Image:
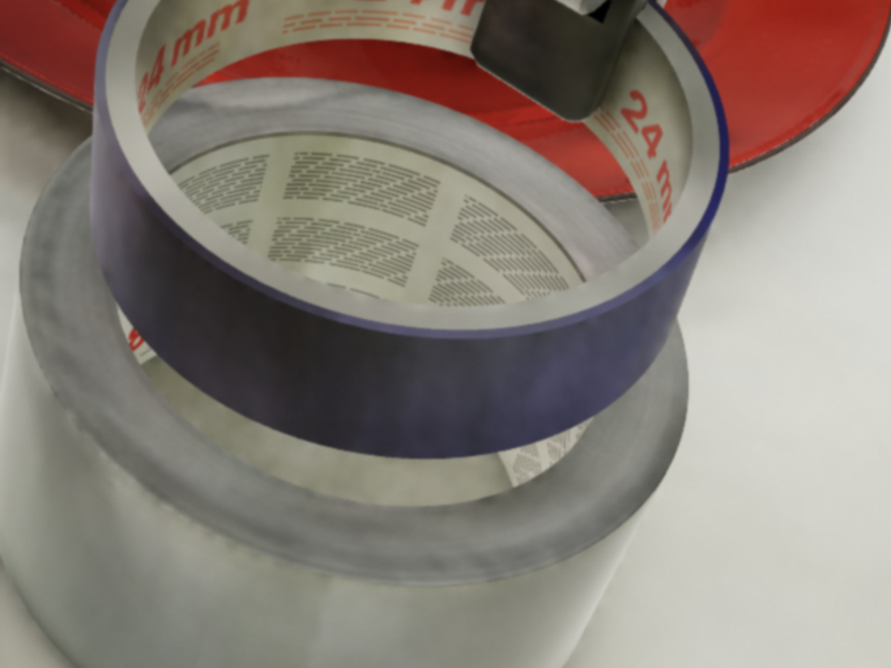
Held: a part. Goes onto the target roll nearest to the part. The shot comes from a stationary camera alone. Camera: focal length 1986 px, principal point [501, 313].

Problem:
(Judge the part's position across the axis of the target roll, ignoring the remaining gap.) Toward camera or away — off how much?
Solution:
0.9 mm away from the camera.
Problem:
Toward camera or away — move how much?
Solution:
0.9 mm toward the camera.
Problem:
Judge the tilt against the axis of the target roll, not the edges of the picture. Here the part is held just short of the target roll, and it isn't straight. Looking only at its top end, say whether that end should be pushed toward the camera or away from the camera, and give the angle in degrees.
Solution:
Away from the camera, 5°
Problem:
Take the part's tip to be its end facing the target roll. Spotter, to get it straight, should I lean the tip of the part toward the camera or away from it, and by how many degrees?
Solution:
Toward the camera, 5°
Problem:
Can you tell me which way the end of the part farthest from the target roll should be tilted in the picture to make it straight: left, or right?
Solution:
Right
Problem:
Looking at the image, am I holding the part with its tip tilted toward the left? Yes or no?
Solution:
No
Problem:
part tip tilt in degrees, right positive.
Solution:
5
